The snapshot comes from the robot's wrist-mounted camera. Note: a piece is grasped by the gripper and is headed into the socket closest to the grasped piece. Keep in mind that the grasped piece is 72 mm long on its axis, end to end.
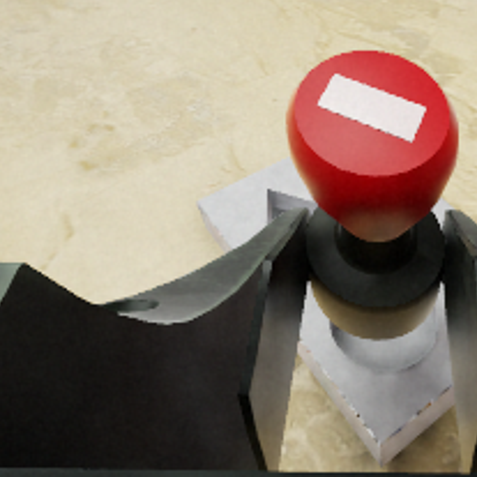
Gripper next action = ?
Tilt the piece's top 11° to the far side, pivoting on its lower end. Shift the piece 2.2 mm right and 9.9 mm to the far side. Then guide it straight in.

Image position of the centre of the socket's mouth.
(383, 317)

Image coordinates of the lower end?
(374, 275)

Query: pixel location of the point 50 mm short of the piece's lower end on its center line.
(367, 178)

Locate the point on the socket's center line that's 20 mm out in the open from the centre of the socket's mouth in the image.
(382, 285)

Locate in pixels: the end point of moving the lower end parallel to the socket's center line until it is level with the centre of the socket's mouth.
(378, 343)

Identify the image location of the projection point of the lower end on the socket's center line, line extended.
(380, 248)
